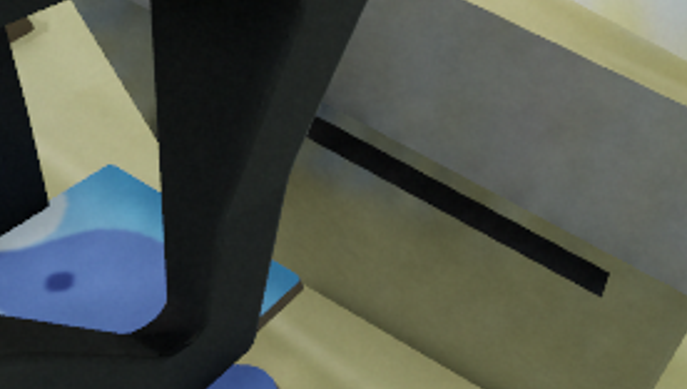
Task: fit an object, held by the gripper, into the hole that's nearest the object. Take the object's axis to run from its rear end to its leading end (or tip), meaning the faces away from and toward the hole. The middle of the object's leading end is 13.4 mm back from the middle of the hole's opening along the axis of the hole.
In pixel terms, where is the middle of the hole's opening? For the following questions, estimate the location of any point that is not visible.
[397, 173]

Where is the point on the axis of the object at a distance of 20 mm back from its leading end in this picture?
[83, 315]

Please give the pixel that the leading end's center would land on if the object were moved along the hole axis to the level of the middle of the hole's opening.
[273, 173]

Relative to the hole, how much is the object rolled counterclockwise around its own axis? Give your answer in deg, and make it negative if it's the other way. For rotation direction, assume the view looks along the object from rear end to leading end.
0

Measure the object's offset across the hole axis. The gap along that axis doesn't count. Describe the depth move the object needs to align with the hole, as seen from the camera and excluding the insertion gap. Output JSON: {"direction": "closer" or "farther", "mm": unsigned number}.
{"direction": "closer", "mm": 32.8}

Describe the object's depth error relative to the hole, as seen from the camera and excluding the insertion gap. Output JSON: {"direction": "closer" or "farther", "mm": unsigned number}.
{"direction": "farther", "mm": 32.8}

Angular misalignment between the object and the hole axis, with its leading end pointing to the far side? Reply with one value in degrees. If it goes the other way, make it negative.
-1

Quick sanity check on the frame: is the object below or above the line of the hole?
Above

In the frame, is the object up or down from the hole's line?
It's up from the line in the frame.
